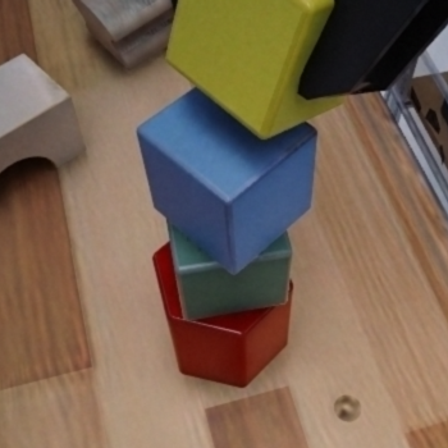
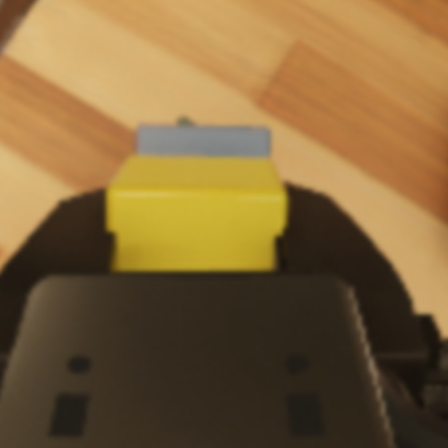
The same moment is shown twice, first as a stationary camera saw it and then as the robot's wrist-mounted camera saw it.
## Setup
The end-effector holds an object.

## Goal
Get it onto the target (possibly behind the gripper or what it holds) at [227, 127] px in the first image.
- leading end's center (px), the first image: [256, 85]
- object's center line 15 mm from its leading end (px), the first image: [278, 23]
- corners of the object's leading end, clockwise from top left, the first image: [161, 62], [252, 36], [344, 106], [261, 144]
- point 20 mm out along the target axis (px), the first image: [226, 58]
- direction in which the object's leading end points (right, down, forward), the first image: [-0.32, 0.66, 0.68]
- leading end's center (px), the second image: [199, 227]
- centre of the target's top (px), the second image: [202, 191]
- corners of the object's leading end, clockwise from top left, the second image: [126, 153], [274, 157], [268, 298], [128, 294]
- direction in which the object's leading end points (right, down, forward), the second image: [0.03, -0.24, 0.97]
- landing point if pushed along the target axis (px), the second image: [198, 230]
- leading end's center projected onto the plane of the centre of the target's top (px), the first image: [255, 110]

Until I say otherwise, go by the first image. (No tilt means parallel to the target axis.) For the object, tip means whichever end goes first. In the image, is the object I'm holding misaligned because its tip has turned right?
No

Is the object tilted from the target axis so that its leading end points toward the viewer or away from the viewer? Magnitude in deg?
toward, 13°

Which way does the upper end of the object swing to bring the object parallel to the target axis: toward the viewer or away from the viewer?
toward

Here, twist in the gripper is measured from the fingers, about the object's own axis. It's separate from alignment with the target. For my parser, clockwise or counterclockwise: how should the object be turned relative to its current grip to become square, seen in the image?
counterclockwise

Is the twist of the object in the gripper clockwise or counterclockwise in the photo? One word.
clockwise

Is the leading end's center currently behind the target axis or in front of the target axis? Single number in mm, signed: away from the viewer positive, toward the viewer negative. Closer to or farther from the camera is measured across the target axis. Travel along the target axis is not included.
5

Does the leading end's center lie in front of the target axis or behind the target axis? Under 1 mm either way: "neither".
behind

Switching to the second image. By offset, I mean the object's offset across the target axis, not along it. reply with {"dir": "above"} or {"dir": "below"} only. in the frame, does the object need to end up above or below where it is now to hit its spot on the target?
{"dir": "above"}

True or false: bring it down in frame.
False

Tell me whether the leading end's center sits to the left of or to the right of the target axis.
left
